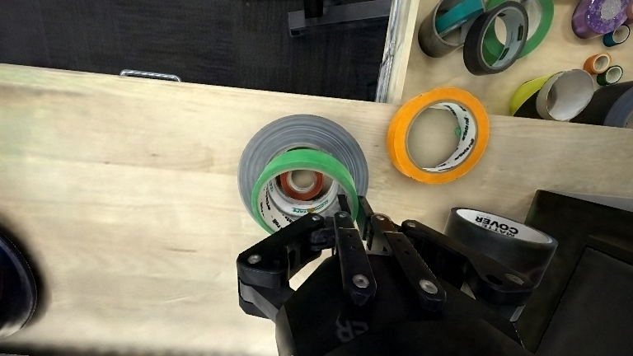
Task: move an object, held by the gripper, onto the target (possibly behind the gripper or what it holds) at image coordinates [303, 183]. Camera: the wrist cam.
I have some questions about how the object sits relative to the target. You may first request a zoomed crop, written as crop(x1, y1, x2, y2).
crop(130, 30, 390, 290)
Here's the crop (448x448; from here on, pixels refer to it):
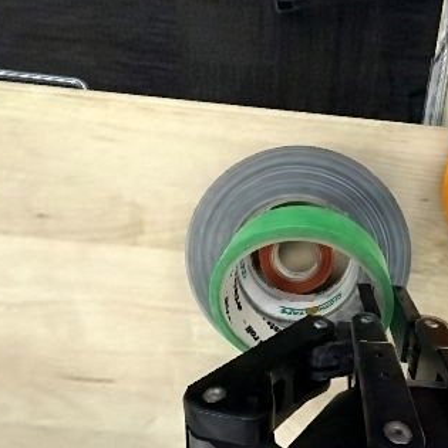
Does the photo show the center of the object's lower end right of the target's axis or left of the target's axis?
Right
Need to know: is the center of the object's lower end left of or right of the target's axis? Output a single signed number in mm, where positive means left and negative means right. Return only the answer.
-6
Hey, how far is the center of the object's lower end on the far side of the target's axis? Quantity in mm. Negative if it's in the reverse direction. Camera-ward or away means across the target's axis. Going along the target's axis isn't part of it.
3
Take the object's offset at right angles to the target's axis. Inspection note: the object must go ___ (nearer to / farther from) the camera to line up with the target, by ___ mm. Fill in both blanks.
Nearer to, 3 mm
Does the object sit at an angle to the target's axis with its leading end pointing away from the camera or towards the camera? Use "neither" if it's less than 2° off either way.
Towards
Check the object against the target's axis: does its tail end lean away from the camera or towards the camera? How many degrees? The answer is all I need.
17° away
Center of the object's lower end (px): x=304, y=280
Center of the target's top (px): x=298, y=264
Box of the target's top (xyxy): [185, 145, 411, 364]
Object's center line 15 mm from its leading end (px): x=302, y=297
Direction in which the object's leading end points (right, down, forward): [0.04, -0.50, 0.87]
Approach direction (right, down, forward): [0.01, -0.23, 0.97]
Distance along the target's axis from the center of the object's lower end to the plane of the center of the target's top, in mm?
Unclear at this size: roughly 9 to 30 mm. A closer look would settle it.
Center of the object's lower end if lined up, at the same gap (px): x=295, y=273
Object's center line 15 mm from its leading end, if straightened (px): x=303, y=289
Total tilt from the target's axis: 17°
